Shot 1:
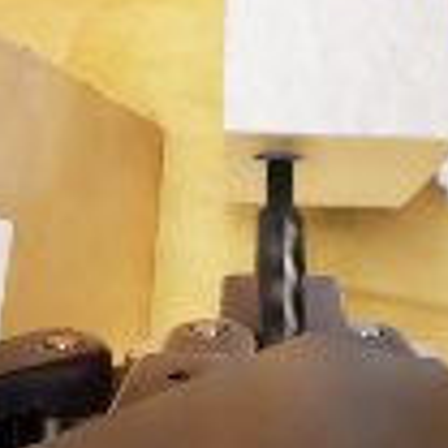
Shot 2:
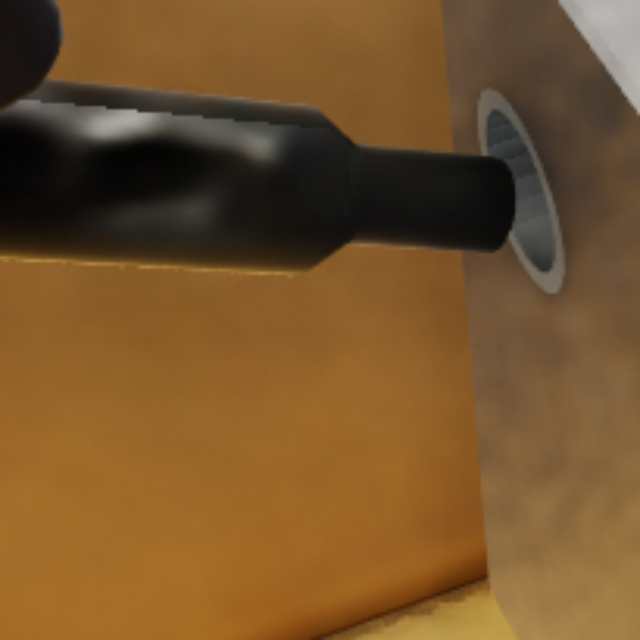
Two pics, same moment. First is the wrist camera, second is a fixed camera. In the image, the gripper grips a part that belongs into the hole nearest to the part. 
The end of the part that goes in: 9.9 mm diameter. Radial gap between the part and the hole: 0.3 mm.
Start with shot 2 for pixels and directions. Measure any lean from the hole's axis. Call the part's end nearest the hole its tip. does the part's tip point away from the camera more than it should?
yes
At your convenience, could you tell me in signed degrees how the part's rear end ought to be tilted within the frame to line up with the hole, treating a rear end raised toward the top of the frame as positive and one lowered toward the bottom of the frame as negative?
-20°
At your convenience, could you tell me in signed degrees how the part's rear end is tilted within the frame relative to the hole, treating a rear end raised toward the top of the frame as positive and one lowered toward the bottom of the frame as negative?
+20°
